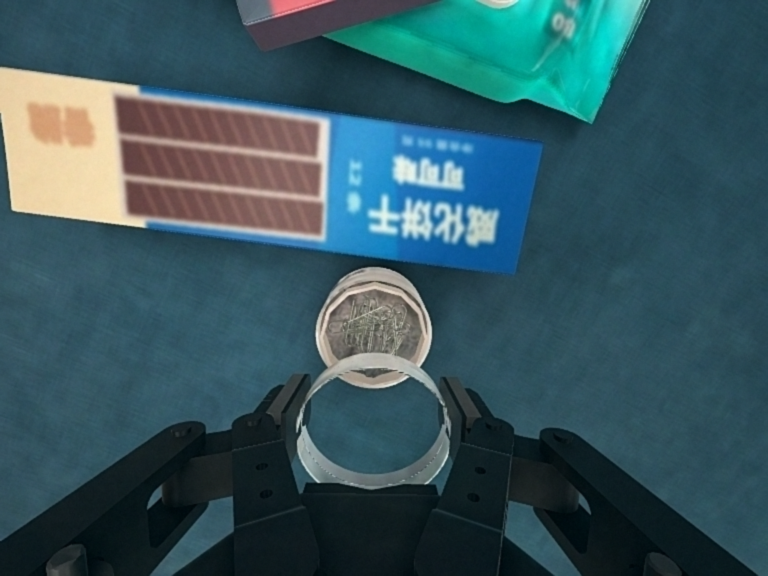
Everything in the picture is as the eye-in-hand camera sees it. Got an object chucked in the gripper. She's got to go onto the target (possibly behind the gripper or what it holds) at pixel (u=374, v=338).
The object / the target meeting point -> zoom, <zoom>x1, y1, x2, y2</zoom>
<zoom>240, 240, 540, 540</zoom>
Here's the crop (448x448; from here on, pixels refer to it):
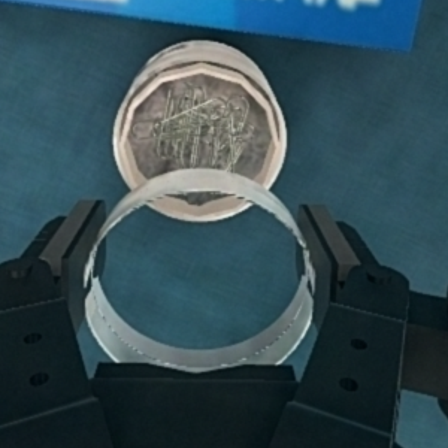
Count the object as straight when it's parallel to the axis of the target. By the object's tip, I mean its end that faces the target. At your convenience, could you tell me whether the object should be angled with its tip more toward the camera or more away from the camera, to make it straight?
Away
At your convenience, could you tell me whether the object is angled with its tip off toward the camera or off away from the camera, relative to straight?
Toward
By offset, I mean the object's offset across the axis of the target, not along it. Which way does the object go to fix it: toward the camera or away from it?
Toward the camera, 23.6 mm.
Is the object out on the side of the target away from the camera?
Yes
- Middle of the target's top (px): (200, 147)
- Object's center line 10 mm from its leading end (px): (199, 287)
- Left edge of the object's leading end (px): (96, 263)
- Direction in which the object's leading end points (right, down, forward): [-0.02, -0.25, 0.97]
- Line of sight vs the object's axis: 35°
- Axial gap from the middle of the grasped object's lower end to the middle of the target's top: 26.7 mm
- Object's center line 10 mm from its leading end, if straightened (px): (200, 286)
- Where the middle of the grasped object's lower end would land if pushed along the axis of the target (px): (200, 215)
